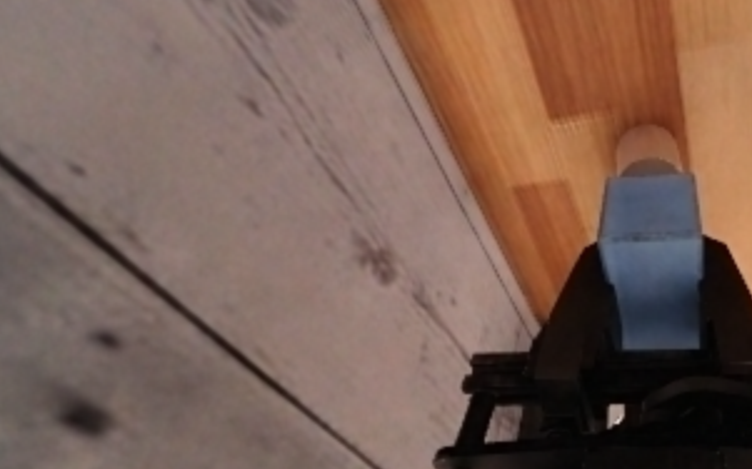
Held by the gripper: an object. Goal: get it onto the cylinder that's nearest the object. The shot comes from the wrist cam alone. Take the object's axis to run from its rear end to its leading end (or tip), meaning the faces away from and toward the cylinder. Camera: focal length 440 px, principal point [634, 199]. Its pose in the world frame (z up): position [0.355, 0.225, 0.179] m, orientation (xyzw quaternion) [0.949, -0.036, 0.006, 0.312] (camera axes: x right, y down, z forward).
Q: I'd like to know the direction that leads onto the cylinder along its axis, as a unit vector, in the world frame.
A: [0.00, 0.00, -1.00]

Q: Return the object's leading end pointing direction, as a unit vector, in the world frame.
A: [0.08, 0.04, -1.00]

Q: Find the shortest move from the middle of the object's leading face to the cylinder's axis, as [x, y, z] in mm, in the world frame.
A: [0.3, -0.2, 0.0]

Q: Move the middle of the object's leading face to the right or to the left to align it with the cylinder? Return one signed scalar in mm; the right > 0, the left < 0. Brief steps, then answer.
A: Leading end at [656, 242], cylinder at [650, 187]
Gap along the axis ≈ 34.7 mm
Pushed straight on, it lands at [650, 186]
Its miss has a component of 0.6 px to the left
Scale that way ≈ 2.41 px/mm
Offset = 0.6 / 2.41 = 0.2 mm
Final answer: 0.2

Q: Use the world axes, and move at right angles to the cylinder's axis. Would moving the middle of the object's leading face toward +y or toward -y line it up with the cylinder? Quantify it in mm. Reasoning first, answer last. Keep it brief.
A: Move to the right ≈ 0.2 mm, along [1.00, 0.05, 0.00]
Move further from the camera ≈ 0.2 mm, along [0.05, -1.00, 0.00]
y: 0.2 × 0.05 + 0.2 × -1.0 = -0.2 mm
Final answer: -y, 0.2 mm

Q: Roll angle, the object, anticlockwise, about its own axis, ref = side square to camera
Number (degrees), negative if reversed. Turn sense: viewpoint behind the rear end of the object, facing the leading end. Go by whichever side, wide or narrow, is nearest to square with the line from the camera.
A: 4

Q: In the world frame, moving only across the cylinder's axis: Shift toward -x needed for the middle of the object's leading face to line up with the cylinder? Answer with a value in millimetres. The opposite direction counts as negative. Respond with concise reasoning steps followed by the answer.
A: Move to the right ≈ 0.2 mm, along [1.00, 0.05, 0.00]
Move further from the camera ≈ 0.2 mm, along [0.05, -1.00, 0.00]
x: 0.2 × 1.0 + 0.2 × 0.05 = 0.2 mm
Final answer: -0.2

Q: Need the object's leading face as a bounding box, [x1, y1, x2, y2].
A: [605, 170, 697, 298]

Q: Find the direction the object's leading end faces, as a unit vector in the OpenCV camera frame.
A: [0.04, -0.62, 0.78]

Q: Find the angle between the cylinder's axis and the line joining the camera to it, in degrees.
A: 35 deg

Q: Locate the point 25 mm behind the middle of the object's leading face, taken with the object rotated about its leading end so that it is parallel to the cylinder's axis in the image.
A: [662, 297]
